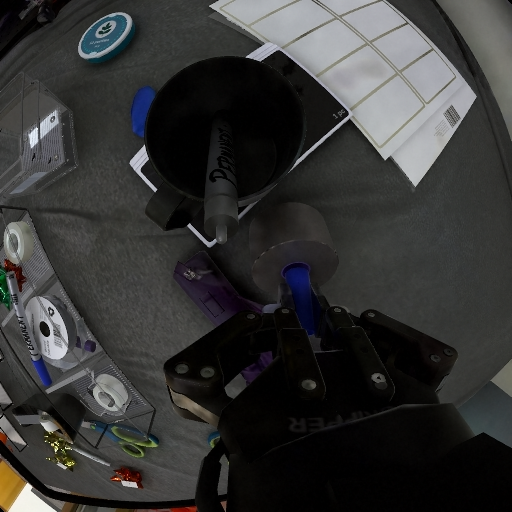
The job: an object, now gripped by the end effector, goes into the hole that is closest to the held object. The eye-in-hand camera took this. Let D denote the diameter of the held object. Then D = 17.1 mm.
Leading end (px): [296, 273]
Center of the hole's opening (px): [295, 271]
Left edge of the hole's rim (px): [282, 274]
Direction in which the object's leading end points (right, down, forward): [-0.01, -0.80, 0.60]
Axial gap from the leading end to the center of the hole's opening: 2.3 mm
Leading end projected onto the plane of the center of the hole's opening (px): [296, 271]
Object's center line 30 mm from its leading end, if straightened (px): [304, 310]

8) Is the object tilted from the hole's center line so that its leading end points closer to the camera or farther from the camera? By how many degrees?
Closer, 4°

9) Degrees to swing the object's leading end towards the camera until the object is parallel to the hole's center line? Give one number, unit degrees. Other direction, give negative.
-4

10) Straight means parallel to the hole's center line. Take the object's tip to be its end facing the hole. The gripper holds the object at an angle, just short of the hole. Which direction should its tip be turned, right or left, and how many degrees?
Left, 4 degrees

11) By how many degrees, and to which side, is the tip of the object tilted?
4° to the right
